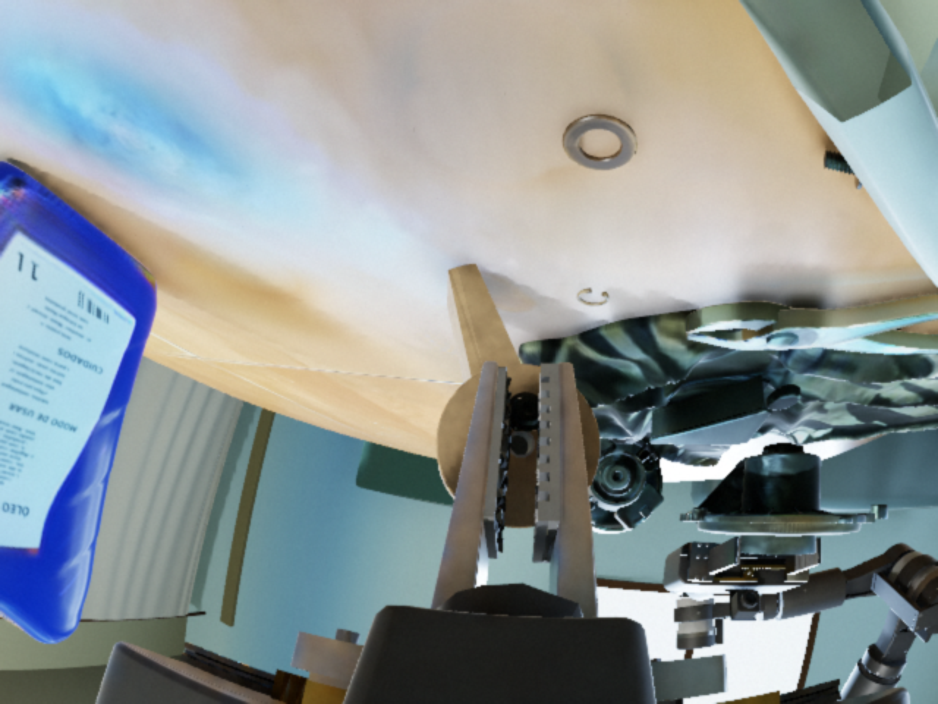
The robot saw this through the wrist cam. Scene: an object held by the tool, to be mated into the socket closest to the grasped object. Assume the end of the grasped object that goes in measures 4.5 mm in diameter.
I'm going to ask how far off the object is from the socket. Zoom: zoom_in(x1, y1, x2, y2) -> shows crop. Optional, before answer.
zoom_in(410, 340, 560, 490)
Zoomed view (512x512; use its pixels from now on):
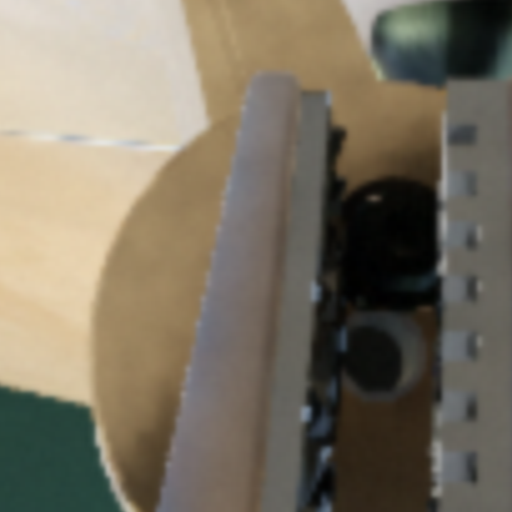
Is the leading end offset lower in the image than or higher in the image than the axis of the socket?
higher
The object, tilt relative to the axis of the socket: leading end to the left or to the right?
left
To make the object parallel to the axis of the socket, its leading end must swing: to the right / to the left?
right
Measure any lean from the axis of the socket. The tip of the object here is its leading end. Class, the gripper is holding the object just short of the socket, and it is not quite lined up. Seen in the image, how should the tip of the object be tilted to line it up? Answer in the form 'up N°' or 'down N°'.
up 9°
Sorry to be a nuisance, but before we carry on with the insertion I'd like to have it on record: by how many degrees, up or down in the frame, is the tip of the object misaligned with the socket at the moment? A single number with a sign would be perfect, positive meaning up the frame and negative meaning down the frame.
-9°
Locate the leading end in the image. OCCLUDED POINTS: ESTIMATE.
[368, 285]
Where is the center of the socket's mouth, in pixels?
[379, 353]
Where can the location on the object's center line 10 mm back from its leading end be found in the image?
[402, 238]
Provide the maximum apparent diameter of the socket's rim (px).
79 px
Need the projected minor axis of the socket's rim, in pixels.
77 px
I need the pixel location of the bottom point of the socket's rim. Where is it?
[379, 393]
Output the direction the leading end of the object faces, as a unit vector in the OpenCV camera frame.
[-0.14, 0.46, 0.87]
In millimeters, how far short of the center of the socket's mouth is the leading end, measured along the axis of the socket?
Unclear when looking along the axis: about 13 to 27 mm. A side view would settle it.
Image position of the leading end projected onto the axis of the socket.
[416, 325]
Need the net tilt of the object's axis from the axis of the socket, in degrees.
10°
